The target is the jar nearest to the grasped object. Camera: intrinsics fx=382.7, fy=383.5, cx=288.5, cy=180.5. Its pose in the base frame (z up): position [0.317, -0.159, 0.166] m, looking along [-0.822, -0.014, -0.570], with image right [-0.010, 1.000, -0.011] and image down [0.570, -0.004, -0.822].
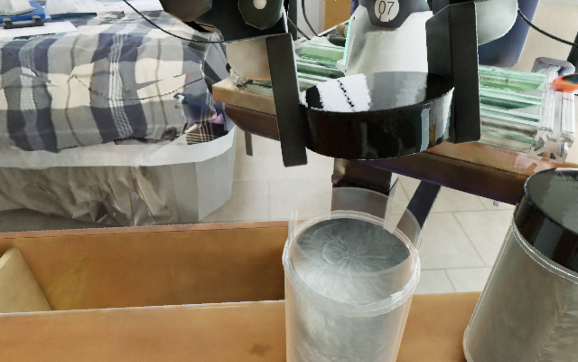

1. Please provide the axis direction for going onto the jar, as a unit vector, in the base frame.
[0.00, 0.00, -1.00]
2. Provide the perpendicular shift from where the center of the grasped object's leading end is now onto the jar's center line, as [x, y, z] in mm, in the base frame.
[15.6, -6.1, 0.0]
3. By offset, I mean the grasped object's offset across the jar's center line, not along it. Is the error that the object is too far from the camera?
Yes
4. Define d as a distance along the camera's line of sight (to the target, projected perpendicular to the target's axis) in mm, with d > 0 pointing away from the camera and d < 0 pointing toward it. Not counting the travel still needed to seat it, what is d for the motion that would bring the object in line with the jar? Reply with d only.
-16.5
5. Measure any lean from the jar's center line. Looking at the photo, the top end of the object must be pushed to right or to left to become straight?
right
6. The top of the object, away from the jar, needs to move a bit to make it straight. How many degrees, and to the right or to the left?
9° to the right
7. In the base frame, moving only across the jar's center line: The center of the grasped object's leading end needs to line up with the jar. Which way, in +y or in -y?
-y
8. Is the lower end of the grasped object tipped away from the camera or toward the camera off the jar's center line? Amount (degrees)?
6° toward
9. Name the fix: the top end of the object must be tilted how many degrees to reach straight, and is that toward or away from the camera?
6 degrees toward the camera
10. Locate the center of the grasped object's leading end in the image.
[373, 130]
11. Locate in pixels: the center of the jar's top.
[353, 225]
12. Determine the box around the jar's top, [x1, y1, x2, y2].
[287, 186, 421, 276]
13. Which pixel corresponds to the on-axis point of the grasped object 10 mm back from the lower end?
[372, 97]
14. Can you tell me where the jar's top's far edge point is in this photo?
[358, 187]
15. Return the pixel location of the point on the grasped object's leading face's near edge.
[369, 160]
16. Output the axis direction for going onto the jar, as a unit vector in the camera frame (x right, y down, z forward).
[0.01, 0.82, 0.57]
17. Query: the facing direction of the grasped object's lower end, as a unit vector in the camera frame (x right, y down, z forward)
[0.15, 0.89, 0.44]
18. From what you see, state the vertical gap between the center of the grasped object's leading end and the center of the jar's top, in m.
0.0242
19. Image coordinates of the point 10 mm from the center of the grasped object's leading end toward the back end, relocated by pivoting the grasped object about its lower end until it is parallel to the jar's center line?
[377, 98]
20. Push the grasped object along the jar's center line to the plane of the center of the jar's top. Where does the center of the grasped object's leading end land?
[365, 194]
